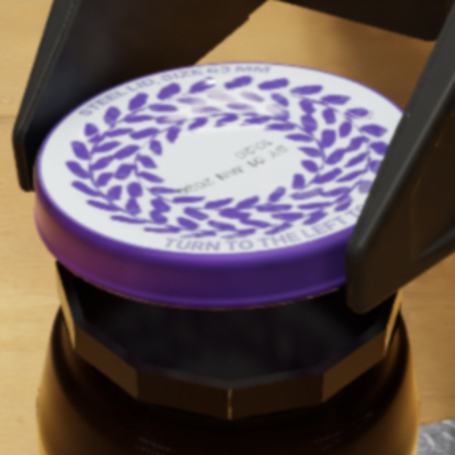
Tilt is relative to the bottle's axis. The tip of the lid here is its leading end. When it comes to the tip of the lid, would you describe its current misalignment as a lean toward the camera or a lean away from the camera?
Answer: Toward

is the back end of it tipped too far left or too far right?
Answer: left

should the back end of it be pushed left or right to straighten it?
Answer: right

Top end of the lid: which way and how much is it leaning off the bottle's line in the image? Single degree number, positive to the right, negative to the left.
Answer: -4.1°
